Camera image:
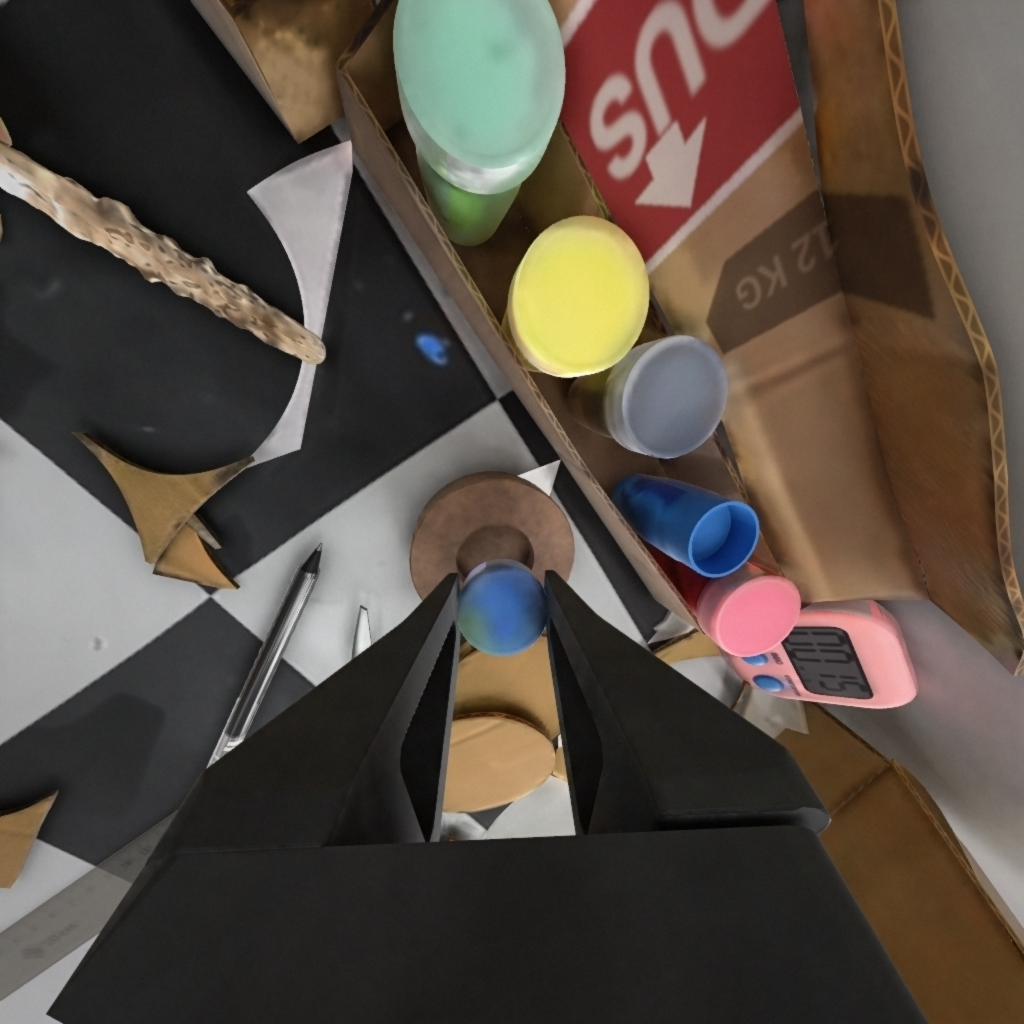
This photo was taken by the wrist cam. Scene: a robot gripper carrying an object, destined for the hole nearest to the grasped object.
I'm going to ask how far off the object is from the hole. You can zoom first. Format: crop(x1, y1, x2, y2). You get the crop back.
crop(390, 480, 580, 670)
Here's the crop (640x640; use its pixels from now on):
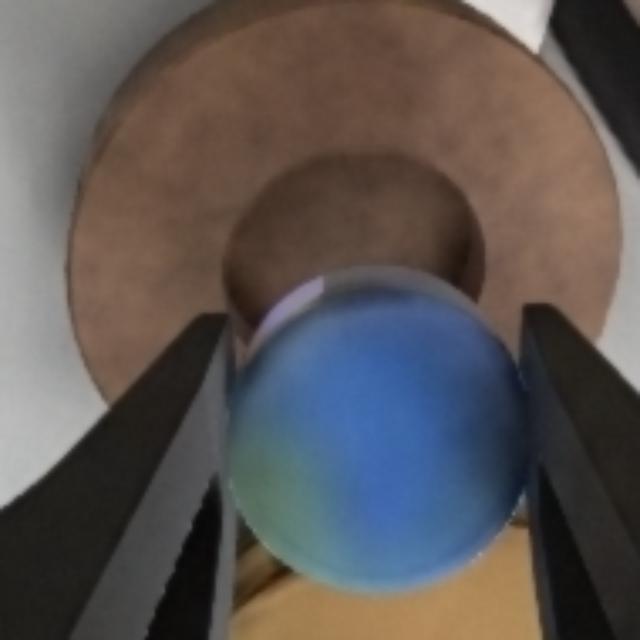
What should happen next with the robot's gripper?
Tilt the object's back end 3 degrees right and 16 degrees away from the camera, pivoting on its leading end. Shift the object 2.3 mm right and 7.8 mm towards the camera. Then push it straight in.
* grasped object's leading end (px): (376, 404)
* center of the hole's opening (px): (356, 272)
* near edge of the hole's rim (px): (317, 153)
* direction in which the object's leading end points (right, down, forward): [-0.06, -0.05, 1.00]
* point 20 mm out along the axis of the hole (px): (387, 361)
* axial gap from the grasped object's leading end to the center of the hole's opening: 14.0 mm
